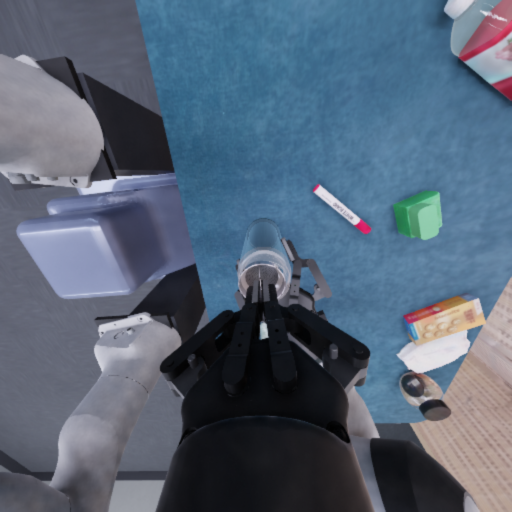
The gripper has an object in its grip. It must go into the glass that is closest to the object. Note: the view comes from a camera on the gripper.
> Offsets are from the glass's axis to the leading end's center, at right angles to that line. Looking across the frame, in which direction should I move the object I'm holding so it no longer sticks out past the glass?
To the right.
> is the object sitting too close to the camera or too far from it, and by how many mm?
too close to the camera, 12.0 mm
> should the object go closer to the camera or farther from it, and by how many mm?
farther from the camera, 12.0 mm
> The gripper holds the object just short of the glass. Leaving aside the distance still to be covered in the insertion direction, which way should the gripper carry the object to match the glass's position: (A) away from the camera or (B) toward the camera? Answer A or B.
A
